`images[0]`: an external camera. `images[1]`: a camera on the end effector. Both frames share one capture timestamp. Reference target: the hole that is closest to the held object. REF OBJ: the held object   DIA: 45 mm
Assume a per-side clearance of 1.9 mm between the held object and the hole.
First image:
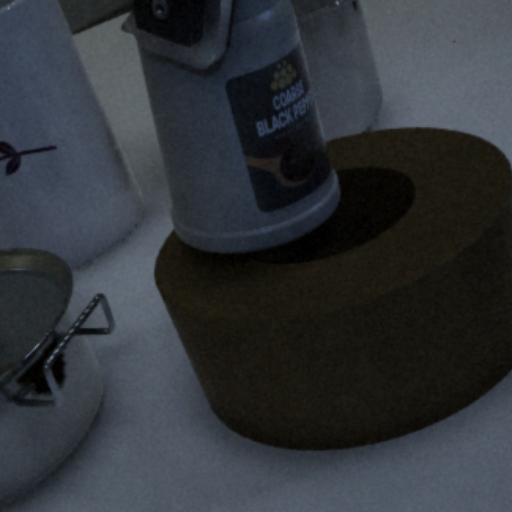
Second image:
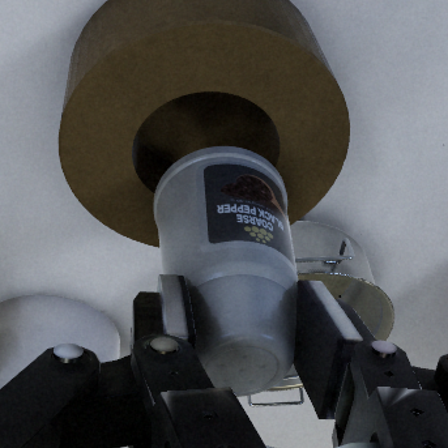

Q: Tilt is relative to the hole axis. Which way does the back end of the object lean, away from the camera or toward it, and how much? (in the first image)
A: Toward the camera, 2 degrees.
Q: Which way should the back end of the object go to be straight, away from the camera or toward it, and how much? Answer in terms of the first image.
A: Away from the camera, 2 degrees.
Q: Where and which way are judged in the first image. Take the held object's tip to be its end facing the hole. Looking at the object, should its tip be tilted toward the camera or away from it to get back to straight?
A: toward
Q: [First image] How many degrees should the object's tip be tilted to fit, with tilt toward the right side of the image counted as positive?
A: 7°
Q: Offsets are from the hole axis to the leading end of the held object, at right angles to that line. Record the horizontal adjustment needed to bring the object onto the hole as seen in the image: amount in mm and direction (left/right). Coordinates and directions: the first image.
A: 16.6 mm right
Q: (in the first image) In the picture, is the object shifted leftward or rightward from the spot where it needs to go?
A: It's shifted leftward.
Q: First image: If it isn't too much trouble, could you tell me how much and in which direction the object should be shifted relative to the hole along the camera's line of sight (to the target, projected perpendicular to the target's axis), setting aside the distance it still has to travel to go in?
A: 3.6 mm toward the camera
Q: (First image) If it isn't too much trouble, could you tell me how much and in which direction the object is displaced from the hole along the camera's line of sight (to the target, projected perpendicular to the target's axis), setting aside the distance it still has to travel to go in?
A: 3.6 mm away from the camera
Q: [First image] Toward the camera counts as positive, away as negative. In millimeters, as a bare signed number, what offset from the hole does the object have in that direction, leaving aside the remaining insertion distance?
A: -3.6
